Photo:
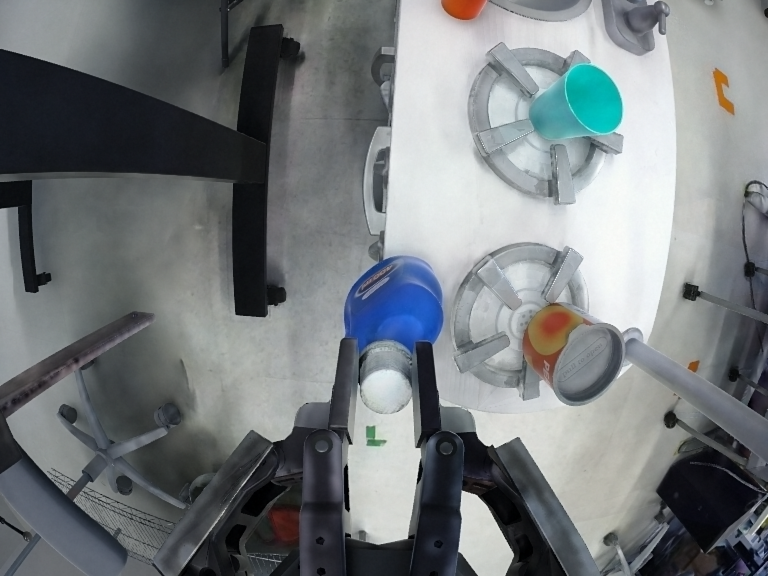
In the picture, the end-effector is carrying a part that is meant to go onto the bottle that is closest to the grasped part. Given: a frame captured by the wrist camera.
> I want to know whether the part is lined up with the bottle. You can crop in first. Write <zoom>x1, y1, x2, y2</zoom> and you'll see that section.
<zoom>330, 320, 440, 430</zoom>
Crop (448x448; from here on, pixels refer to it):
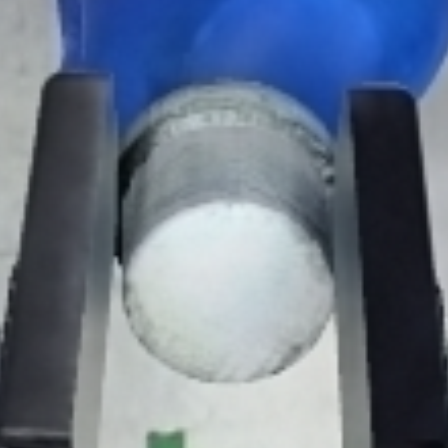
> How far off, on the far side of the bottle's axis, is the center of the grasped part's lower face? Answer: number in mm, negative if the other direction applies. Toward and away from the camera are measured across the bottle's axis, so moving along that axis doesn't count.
-1
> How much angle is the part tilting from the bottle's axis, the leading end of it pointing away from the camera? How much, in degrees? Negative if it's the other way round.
4
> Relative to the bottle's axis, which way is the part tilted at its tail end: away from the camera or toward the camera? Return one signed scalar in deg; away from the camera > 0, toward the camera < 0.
-4
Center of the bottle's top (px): [263, 112]
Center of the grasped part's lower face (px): [226, 188]
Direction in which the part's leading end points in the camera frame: [0.00, -0.18, 0.98]
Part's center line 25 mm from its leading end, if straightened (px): [233, 314]
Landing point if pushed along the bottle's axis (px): [222, 110]
